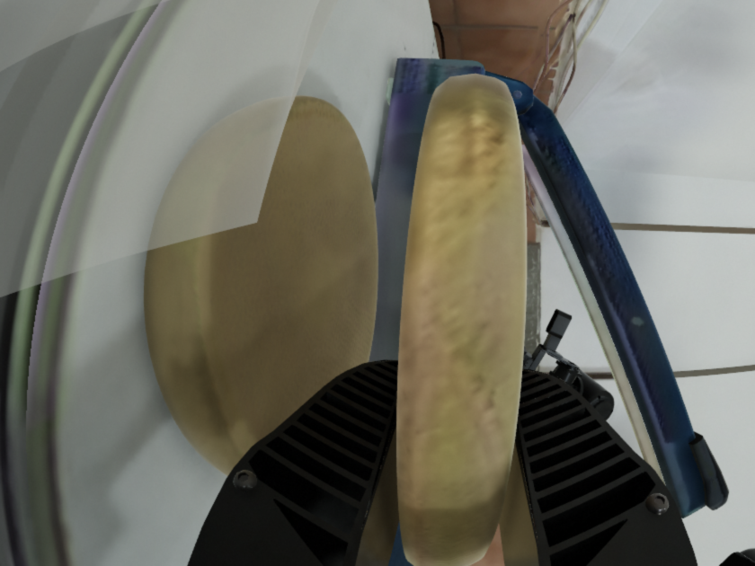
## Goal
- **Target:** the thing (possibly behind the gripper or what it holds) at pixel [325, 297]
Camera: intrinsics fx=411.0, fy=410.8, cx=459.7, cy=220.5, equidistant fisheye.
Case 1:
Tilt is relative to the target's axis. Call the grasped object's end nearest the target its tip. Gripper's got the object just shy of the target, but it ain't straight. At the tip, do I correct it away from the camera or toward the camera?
Away

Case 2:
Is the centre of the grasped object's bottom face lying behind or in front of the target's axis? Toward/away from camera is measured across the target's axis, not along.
In front

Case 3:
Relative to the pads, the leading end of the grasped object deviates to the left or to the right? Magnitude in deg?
Left, 89.6°

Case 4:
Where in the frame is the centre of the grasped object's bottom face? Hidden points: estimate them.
[429, 322]

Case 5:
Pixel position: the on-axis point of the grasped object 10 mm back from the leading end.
[462, 324]

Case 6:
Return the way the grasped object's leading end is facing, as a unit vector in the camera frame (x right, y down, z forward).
[-1.00, -0.06, 0.00]

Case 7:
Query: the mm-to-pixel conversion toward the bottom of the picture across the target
2.6

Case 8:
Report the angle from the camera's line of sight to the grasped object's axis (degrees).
86.7°

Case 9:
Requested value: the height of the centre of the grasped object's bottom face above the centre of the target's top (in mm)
44.0 mm

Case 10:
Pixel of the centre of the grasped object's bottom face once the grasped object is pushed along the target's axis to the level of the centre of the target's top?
[300, 309]
